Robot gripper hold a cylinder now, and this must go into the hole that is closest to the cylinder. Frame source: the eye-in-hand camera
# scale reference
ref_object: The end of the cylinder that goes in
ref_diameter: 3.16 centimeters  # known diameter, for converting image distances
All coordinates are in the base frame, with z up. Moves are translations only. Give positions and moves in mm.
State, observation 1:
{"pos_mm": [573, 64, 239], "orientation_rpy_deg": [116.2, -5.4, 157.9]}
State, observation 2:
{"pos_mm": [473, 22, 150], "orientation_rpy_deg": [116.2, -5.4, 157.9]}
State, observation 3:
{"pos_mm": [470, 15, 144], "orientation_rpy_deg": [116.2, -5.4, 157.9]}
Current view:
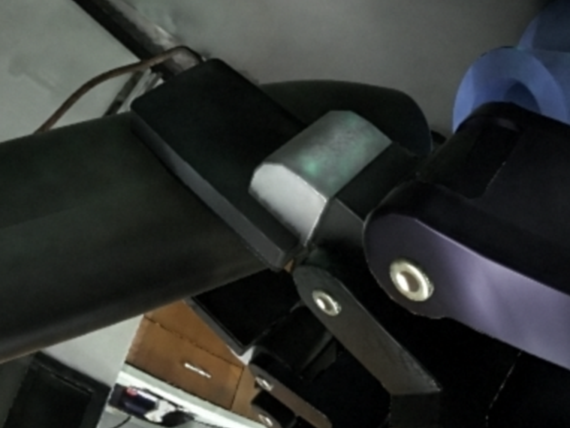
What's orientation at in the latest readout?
[116.2, -5.4, 157.9]
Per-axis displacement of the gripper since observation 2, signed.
[-3, -7, -6]
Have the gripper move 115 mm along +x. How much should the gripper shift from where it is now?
[115, 0, 0]
